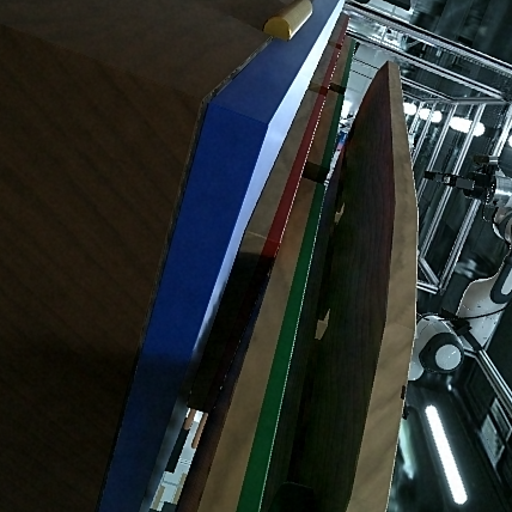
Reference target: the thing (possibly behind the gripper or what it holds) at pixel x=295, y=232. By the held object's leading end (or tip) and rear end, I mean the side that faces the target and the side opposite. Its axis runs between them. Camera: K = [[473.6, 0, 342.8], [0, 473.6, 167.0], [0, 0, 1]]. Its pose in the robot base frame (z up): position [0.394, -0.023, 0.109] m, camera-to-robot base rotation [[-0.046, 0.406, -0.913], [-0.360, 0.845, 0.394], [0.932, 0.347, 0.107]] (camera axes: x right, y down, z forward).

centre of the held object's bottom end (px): (332, 248)
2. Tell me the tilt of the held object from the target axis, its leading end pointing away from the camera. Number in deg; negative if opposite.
0
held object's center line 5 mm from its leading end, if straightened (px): (342, 252)
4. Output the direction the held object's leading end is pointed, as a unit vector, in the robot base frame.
[-0.01, -0.01, -1.00]
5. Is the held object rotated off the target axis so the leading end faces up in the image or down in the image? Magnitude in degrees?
up, 1 degree
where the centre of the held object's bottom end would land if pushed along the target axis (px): (293, 235)
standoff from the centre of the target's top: 17.6 mm
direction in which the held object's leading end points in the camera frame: [-0.93, -0.36, -0.10]
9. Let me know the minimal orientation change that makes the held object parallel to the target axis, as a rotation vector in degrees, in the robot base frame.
[0, -1, 0]
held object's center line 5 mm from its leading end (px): (342, 252)
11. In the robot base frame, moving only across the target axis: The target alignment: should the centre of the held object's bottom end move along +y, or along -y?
-y
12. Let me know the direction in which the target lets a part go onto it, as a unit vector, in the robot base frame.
[0.00, 0.00, -1.00]
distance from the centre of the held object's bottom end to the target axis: 4.6 mm
